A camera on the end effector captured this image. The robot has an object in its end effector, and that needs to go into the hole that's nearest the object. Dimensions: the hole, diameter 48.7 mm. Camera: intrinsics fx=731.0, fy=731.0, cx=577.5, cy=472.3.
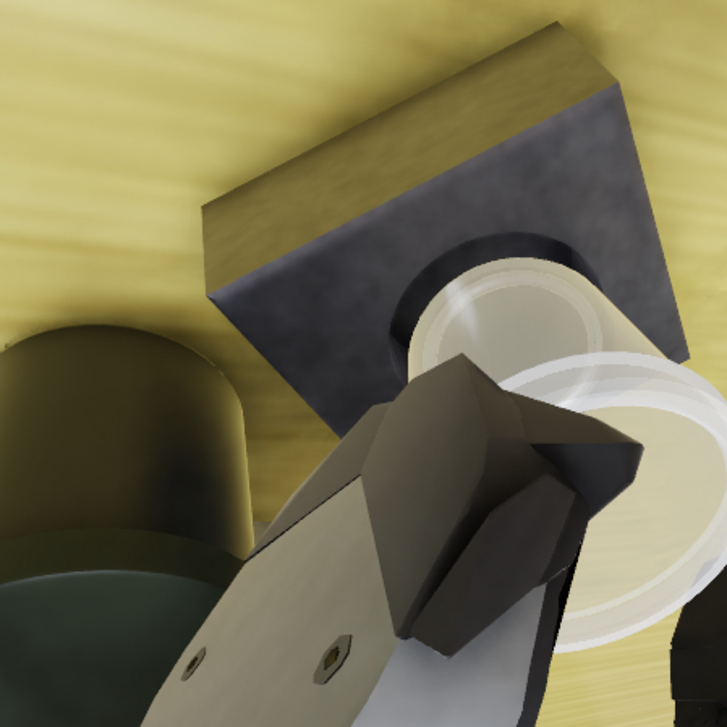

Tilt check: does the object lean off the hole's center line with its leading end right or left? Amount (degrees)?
1° right
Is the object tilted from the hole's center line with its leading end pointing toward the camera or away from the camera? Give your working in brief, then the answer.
Leading end at (513, 352)
50 mm back along its center line: (580, 506)
If it were straight, that would be at (597, 529)
The difference has a component of 25.1 px toward the camera
At about 3.43 px/mm, that's 25.1 / 3.43 = 7.3 mm
Its rear end leans asin(7.3 / 50) = 8° that way, so its leading end points away from the camera
Answer: Away
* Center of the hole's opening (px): (501, 334)
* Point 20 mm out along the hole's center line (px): (529, 392)
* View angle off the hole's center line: 39°
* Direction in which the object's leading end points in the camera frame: [-0.29, -0.62, 0.73]
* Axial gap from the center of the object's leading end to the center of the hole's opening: 7.5 mm
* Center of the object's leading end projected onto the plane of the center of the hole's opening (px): (503, 332)
